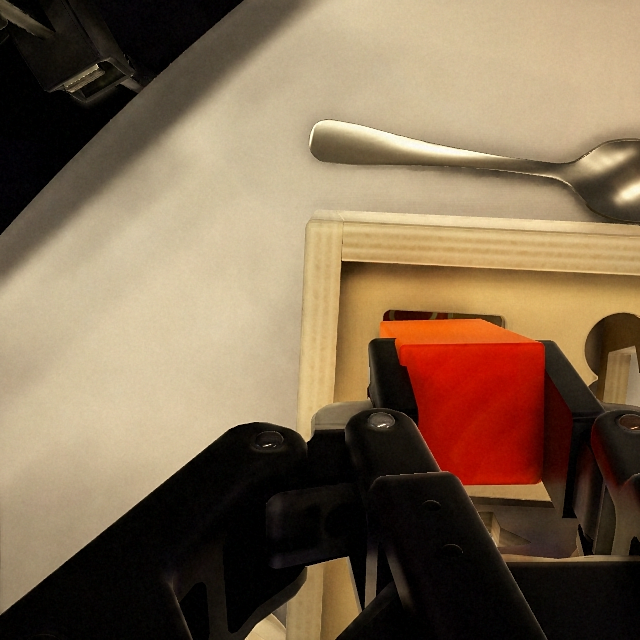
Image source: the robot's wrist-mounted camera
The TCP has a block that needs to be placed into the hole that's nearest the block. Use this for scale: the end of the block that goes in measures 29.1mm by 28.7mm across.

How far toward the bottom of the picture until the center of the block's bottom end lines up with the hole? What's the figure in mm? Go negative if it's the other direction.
1.9

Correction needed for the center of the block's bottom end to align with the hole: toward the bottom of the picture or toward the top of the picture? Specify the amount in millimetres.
1.9 mm down

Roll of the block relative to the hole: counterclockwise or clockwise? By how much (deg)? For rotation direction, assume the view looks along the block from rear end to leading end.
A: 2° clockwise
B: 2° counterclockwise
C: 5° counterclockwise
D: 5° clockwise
C

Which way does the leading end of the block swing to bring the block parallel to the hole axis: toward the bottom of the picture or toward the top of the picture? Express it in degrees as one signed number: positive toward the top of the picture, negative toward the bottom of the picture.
5

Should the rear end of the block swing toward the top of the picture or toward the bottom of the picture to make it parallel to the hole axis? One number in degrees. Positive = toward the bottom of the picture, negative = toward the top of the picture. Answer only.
5

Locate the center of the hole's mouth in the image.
(440,372)

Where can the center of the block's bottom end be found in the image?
(432,371)

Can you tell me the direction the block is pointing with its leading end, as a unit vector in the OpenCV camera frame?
[0.01, -0.08, 1.00]

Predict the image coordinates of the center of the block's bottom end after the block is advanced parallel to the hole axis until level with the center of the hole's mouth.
(429,366)
